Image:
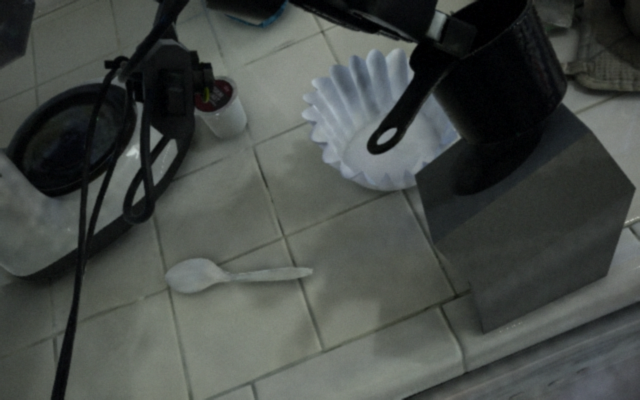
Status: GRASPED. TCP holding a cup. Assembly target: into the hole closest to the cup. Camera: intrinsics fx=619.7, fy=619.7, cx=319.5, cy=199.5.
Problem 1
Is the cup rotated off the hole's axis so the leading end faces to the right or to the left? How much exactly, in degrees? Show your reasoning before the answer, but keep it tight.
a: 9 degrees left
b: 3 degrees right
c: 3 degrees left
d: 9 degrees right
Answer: Leading end at [512, 109]
50 mm back along its center line: [476, 43]
If it were straight, that would be at [463, 50]
The difference has a component of 13.4 px to the right
At about 1.79 px/mm, that's 13.4 / 1.79 = 7.5 mm
Its back end leans asin(7.5 / 50) = 9° that way, so its leading end points to the left
Answer: a
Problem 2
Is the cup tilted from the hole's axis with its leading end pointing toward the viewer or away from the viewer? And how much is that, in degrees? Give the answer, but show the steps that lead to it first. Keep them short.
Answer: If it were straight, the cup would be seen about 66° from end-on
It's seen about 62° from end-on
Its back end leans 66 - 62 = 4° toward the viewer, so its leading end points away from the viewer
Answer: away, 4 degrees
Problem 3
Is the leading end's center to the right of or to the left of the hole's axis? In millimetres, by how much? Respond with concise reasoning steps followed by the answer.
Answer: Leading end at [512, 109], hole at [493, 153]
Gap along the axis ≈ 17.5 mm
Pushed straight in, it lands at [528, 129]
Its miss has a component of 42.4 px to the right
Scale that way ≈ 1.64 px/mm
Offset = 42.4 / 1.64 = 25.9 mm
Answer: right, 25.9 mm
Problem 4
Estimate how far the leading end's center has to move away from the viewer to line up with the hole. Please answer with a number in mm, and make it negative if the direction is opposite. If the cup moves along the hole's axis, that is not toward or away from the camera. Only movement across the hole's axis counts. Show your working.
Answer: Leading end at [512, 109], hole at [493, 153]
Gap along the axis ≈ 17.5 mm
Pushed straight in, it lands at [528, 129]
Its miss has a component of 3.6 px toward the viewer
Scale that way ≈ 0.7 px/mm
Offset = 3.6 / 0.7 = 5.1 mm
Answer: 5.1
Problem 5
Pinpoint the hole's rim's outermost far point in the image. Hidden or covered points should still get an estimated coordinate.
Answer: [479, 134]
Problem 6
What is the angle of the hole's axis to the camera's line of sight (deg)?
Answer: 64 degrees
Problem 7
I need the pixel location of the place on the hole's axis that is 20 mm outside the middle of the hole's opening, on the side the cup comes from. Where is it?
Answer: [474, 131]
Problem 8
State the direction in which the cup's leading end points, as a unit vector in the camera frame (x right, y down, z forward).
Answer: [0.56, 0.72, 0.42]
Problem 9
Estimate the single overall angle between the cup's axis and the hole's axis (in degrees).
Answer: 10 degrees
